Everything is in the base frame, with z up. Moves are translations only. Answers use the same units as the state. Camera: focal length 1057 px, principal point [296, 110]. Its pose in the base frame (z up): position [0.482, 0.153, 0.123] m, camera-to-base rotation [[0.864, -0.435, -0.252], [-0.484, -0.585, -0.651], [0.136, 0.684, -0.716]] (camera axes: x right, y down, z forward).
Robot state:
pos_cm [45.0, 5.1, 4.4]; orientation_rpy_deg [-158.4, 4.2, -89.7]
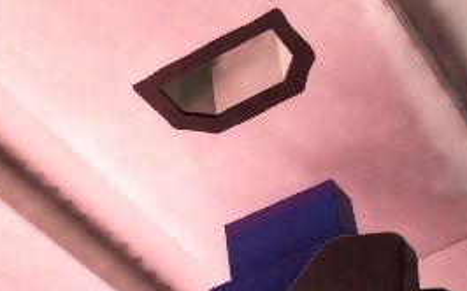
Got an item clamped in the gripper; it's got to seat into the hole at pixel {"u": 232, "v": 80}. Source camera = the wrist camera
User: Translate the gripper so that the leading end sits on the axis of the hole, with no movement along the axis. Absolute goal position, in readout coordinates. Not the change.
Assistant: [45.0, 6.4, 4.4]
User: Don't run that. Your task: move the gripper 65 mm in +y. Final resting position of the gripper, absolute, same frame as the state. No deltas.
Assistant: [45.0, 11.6, 4.4]
